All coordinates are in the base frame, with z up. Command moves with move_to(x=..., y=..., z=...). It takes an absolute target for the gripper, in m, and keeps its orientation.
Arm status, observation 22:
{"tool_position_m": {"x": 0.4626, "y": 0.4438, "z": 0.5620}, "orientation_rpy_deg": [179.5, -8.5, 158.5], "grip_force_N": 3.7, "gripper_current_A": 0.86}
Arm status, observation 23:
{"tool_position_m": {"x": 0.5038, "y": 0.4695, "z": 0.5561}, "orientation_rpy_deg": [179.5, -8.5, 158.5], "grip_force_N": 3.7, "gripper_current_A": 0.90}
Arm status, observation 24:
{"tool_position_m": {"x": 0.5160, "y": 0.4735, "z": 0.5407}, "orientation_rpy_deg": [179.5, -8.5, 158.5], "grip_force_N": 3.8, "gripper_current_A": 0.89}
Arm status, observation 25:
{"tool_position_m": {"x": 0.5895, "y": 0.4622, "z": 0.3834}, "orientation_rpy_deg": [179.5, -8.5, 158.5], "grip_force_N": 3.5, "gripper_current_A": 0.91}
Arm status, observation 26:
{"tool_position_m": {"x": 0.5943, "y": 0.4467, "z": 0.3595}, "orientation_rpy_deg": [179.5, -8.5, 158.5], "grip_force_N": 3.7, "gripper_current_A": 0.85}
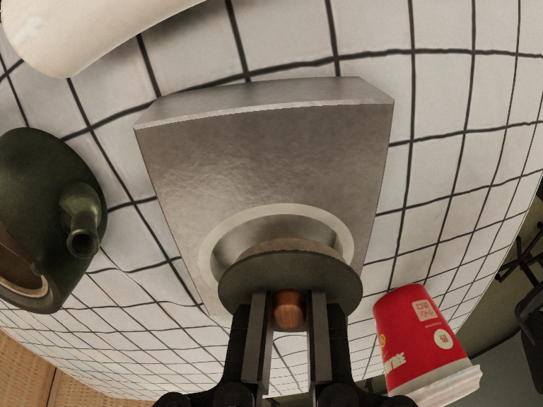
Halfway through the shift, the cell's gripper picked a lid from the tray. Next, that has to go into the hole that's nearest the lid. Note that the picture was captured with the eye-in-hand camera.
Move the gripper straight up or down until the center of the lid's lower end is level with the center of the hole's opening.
move_to(x=0.5943, y=0.4467, z=0.3519)
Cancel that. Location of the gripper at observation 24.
{"x": 0.5160, "y": 0.4735, "z": 0.5407}
